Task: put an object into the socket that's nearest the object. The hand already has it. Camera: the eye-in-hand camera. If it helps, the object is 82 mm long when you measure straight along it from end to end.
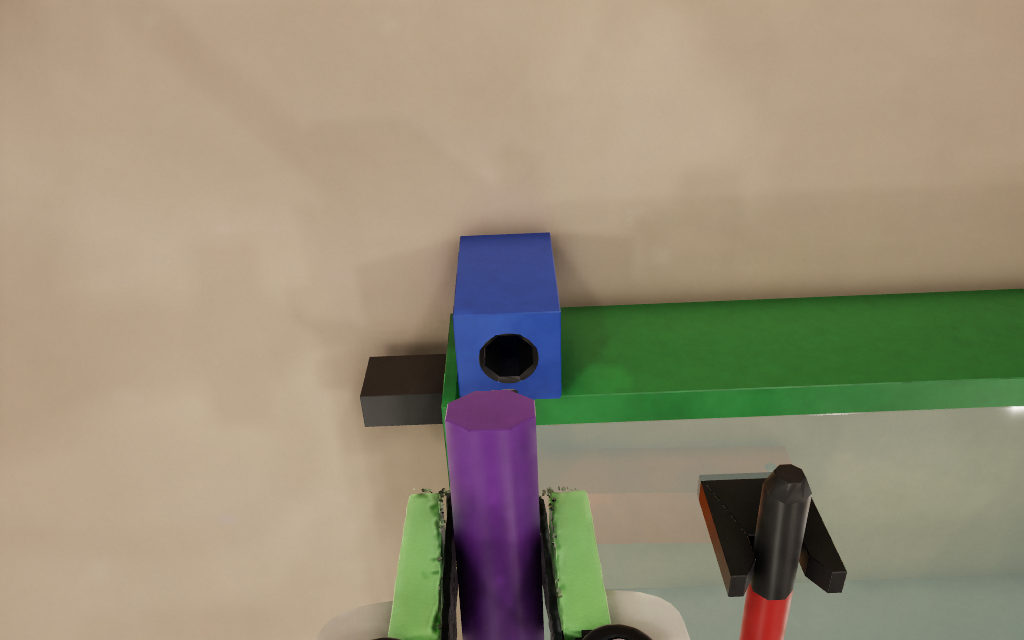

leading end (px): [503, 399]
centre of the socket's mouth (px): [508, 358]
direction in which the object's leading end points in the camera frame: [0.00, -0.34, 0.94]
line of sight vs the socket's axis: 34 degrees
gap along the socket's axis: 4 mm
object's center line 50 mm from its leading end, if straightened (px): [505, 538]
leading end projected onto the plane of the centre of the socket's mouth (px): [503, 389]
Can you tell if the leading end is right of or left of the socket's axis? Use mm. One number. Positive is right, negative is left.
-2
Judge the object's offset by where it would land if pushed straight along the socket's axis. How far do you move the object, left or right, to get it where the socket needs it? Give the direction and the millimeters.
2 mm right
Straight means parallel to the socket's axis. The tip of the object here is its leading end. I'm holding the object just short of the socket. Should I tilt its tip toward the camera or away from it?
Toward the camera.
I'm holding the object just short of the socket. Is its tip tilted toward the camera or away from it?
Away from the camera.
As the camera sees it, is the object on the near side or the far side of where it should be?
the far side
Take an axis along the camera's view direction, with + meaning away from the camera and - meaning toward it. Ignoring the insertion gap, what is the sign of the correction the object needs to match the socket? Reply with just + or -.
-
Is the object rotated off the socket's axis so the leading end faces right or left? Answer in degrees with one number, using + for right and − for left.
1
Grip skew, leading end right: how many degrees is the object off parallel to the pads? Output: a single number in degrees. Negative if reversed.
2
